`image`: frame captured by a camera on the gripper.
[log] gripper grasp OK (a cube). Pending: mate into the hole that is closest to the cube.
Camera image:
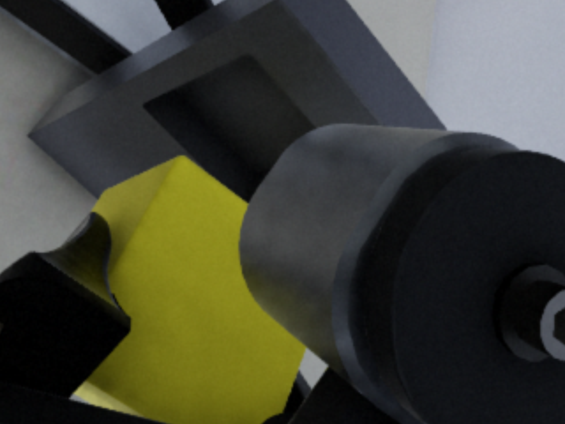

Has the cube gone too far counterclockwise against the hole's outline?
Yes
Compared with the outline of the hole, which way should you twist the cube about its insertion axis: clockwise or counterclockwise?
Twist it clockwise.
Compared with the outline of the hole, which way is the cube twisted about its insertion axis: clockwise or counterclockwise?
It's twisted counterclockwise.
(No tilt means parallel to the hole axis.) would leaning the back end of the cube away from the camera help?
no
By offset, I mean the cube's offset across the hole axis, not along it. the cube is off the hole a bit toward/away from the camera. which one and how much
toward, 4.6 mm
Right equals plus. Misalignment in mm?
3.7 mm
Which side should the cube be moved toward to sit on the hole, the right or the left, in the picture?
left
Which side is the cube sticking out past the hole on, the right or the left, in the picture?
right
